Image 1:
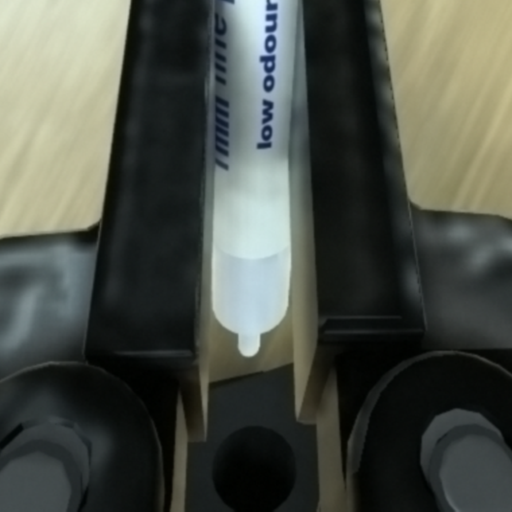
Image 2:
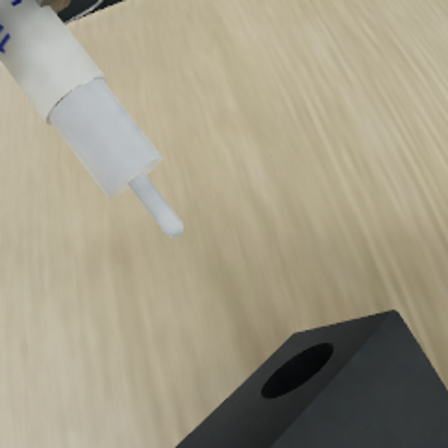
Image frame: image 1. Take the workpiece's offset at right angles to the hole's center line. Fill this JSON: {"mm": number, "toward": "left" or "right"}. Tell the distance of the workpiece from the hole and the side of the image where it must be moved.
{"mm": 1.8, "toward": "right"}
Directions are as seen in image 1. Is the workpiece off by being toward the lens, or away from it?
Away from the lens, 2.5 mm.
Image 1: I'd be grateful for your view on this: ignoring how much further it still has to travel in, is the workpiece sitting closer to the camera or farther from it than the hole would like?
farther
